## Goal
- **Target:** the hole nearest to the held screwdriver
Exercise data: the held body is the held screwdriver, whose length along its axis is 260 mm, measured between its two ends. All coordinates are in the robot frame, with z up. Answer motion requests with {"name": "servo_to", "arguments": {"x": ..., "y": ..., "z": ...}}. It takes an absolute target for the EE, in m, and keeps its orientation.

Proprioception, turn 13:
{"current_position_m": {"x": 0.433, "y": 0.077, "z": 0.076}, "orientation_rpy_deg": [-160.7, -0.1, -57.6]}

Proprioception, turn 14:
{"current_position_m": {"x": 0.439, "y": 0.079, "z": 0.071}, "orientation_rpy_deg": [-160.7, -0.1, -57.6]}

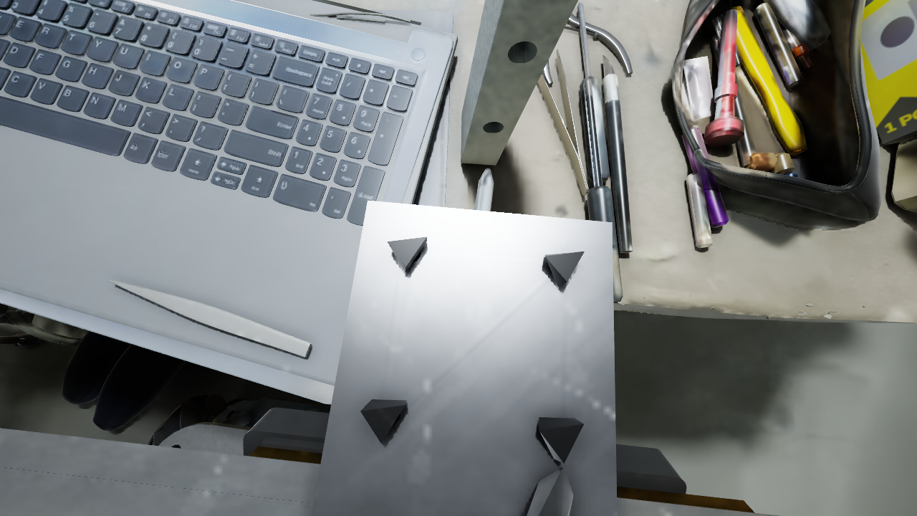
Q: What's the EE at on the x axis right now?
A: 0.439 m
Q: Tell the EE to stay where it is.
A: {"name": "servo_to", "arguments": {"x": 0.439, "y": 0.079, "z": 0.071}}
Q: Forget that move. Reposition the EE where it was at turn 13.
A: {"name": "servo_to", "arguments": {"x": 0.433, "y": 0.077, "z": 0.076}}
